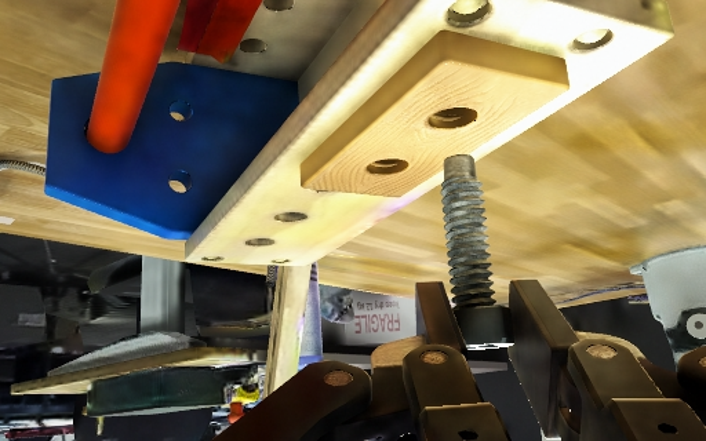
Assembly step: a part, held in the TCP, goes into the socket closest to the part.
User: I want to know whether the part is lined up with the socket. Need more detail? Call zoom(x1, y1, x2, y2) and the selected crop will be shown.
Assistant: zoom(300, 60, 570, 330)
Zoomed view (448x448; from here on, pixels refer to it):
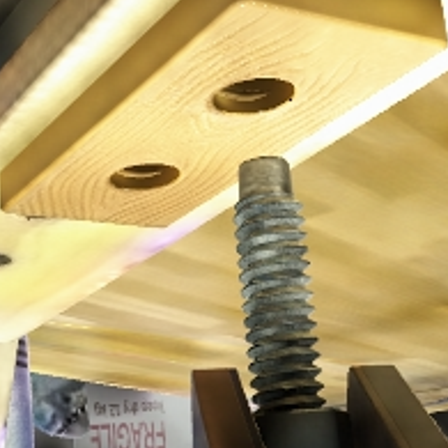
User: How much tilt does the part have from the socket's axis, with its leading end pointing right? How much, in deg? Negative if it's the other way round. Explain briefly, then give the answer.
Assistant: Leading end at [262, 163]
30 mm back along its center line: [282, 342]
If it were straight, that would be at [286, 341]
The difference has a component of 4.1 px left
At about 6.48 px/mm, that's 4.1 / 6.48 = 0.6 mm
Its rear end leans asin(0.6 / 30) = 1° that way, so its leading end points right
Final answer: 1
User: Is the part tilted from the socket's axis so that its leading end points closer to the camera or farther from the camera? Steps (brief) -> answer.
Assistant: Leading end at [262, 163]
30 mm back along its center line: [282, 342]
If it were straight, that would be at [286, 341]
The difference has a component of 1.3 px farther from the camera
At about 1.37 px/mm, that's 1.3 / 1.37 = 0.9 mm
Its rear end leans asin(0.9 / 30) = 2° that way, so its leading end points closer to the camera
Final answer: Closer
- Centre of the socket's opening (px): [253, 97]
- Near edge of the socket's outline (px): [251, 79]
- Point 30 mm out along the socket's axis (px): [276, 271]
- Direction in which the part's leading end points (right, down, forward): [-0.06, -0.96, 0.26]
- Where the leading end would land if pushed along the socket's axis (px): [254, 102]
